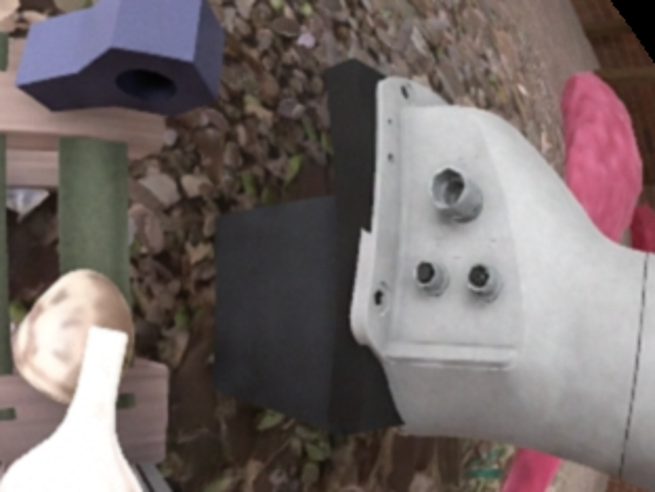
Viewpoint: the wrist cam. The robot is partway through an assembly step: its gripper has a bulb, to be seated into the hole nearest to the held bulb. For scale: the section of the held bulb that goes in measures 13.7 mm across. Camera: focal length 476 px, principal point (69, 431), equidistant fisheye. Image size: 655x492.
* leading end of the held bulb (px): (109, 329)
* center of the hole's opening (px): (146, 85)
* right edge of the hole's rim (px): (177, 91)
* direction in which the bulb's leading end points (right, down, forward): [0.19, -0.96, -0.22]
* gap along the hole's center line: 78.5 mm
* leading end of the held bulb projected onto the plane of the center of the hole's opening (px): (153, 86)
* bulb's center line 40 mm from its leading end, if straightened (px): (83, 462)
